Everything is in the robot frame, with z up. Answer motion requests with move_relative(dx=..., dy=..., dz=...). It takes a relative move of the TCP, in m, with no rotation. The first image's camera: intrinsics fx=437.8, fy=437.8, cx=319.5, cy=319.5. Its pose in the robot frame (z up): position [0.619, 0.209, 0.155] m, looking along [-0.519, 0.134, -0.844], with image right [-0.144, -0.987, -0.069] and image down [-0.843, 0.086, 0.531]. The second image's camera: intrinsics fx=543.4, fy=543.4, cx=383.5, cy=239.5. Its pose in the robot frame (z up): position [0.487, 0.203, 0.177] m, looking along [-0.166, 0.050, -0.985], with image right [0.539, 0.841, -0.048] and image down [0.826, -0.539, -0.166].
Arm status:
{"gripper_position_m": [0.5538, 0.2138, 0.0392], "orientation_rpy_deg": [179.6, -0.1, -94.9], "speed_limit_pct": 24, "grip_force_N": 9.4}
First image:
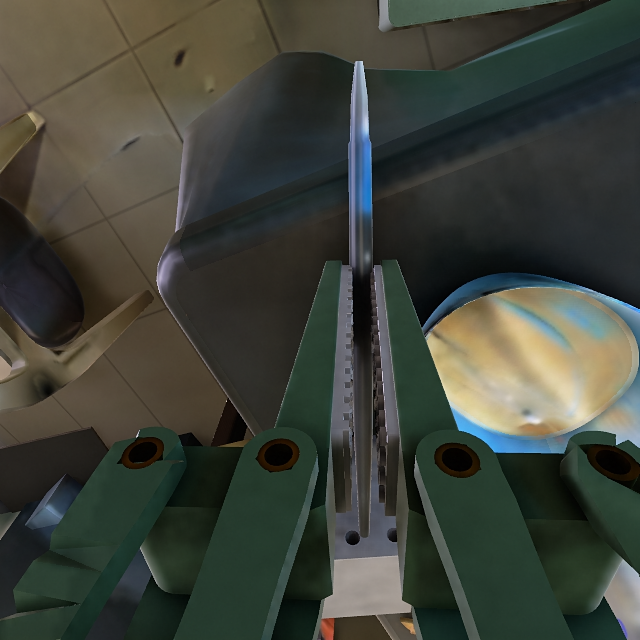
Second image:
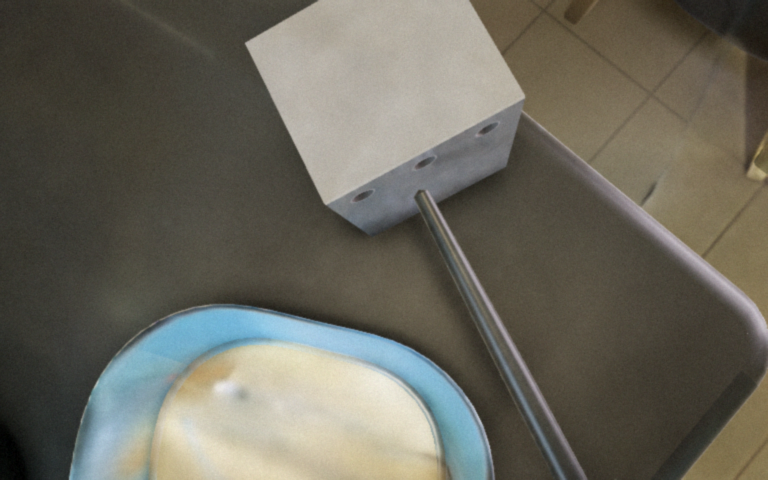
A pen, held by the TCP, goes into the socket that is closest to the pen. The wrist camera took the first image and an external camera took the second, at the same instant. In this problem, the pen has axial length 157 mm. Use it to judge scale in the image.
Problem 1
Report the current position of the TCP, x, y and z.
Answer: [0.5538, 0.2138, 0.0392]

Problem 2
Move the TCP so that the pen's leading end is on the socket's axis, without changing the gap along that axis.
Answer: move_relative(dx=0.0005, dy=0.0044, dz=-0.0023)
